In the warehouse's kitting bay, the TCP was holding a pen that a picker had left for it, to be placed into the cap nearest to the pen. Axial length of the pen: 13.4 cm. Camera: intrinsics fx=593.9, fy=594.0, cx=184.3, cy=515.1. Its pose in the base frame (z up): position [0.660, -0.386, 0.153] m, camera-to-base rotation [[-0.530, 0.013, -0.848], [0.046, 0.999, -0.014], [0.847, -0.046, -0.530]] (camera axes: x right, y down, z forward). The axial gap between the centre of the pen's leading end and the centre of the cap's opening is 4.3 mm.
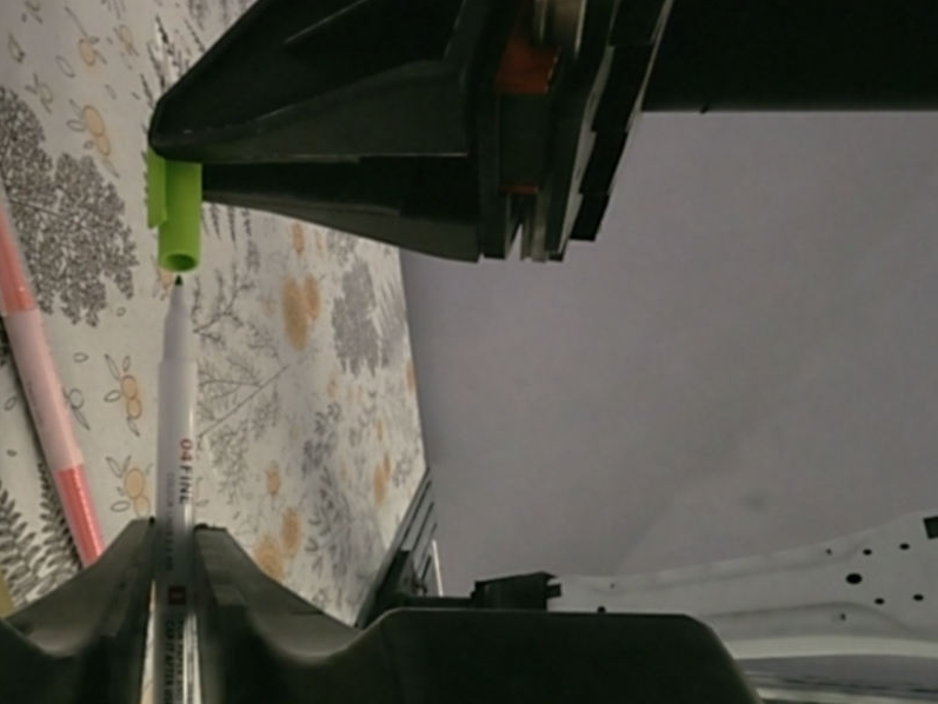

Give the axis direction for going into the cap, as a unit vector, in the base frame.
[-0.10, -1.00, 0.00]
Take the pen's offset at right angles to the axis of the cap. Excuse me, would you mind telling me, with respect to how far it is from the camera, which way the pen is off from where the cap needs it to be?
Too near the camera
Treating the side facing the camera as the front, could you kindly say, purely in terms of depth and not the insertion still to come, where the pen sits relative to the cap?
In front of it
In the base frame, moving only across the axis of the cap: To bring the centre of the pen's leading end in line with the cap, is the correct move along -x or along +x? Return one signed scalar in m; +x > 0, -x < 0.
-0.0015
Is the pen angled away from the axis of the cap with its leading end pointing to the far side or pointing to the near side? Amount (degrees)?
near side, 3 deg
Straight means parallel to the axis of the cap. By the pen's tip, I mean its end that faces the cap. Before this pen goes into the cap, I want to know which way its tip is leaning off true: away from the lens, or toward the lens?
Toward the lens
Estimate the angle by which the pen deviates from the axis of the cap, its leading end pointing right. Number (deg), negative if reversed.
0
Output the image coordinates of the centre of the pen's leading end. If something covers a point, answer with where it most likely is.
[178, 274]
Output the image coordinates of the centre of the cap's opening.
[179, 262]
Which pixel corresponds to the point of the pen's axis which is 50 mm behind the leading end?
[176, 467]
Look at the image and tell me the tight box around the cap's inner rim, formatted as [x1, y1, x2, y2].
[163, 253, 195, 270]
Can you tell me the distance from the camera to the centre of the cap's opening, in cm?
16.9 cm
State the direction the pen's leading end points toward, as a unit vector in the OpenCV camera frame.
[0.01, -1.00, 0.05]
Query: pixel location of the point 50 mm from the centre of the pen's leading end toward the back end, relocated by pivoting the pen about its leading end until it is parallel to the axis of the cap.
[177, 466]
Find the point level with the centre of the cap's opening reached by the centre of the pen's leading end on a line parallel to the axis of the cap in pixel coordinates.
[179, 258]
